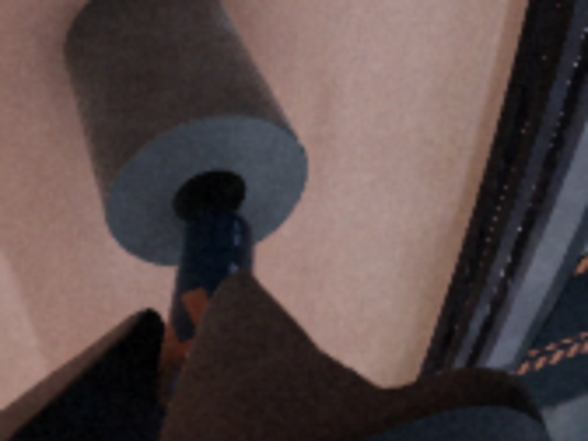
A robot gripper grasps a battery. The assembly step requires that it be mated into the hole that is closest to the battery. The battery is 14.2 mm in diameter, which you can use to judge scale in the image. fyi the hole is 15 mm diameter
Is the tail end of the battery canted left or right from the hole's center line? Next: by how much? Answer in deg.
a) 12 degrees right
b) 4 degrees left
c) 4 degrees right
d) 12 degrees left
d
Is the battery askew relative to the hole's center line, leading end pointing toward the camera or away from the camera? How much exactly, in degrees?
27 degrees away
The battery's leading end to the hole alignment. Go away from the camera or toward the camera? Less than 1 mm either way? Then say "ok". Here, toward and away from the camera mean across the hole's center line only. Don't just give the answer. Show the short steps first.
Leading end at (218, 239), hole at (209, 198)
Gap along the axis ≈ 4.2 mm
Pushed straight in, it lands at (212, 224)
Its miss has a component of 25.7 px away from the camera
Scale that way ≈ 3.26 px/mm
Offset = 25.7 / 3.26 = 7.9 mm
Final answer: toward
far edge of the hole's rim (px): (218, 221)
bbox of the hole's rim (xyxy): [172, 169, 246, 225]
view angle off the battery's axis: 27 degrees
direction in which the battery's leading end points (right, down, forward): [0.13, -0.43, 0.89]
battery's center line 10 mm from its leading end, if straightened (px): (233, 278)
